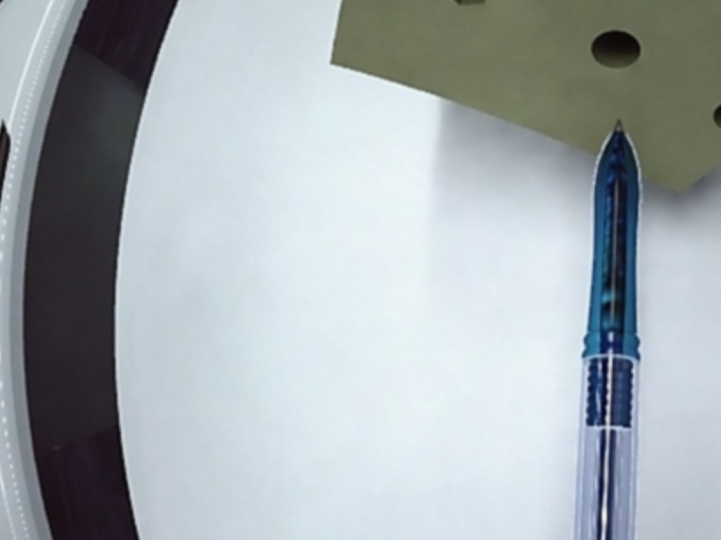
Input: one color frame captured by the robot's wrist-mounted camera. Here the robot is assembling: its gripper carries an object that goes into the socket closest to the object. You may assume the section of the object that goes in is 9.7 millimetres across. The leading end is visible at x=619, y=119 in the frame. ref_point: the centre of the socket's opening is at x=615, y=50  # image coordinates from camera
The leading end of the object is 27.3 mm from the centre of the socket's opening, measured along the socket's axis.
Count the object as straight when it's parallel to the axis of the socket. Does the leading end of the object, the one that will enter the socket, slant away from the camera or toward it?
toward
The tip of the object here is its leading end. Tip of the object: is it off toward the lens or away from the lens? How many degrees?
Toward the lens, 3.0°
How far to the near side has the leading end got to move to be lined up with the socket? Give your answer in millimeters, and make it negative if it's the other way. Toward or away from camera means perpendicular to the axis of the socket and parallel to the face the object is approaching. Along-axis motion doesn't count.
0.2
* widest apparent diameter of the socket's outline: 49 px
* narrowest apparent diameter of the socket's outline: 38 px
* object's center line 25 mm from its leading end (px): x=616, y=210
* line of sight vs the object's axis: 46.3 degrees
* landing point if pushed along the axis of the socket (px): x=622, y=50
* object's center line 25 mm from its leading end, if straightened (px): x=615, y=206
